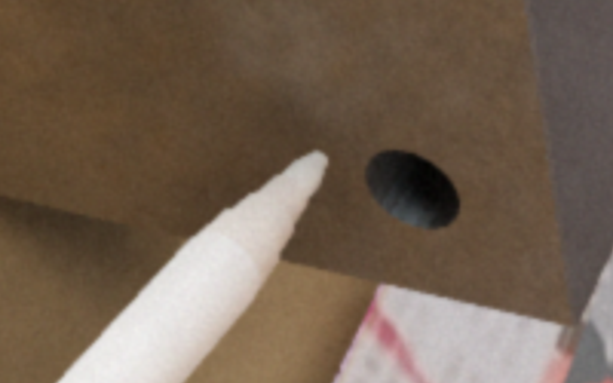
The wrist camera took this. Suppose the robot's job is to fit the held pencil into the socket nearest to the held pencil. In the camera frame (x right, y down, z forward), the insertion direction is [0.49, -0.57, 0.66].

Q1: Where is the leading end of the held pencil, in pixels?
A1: [321, 155]

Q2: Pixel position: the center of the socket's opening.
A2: [411, 190]

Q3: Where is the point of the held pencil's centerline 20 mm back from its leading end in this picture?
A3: [207, 285]

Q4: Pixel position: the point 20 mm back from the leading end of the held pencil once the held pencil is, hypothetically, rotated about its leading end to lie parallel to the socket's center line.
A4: [224, 295]

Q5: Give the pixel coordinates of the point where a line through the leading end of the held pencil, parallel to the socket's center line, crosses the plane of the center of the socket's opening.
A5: [331, 142]

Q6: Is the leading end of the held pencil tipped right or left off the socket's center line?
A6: Right

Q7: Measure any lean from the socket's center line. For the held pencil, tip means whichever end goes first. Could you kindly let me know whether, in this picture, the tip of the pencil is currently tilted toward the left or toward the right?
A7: The tip is tilted toward the right.

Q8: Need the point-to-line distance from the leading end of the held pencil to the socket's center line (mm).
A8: 9
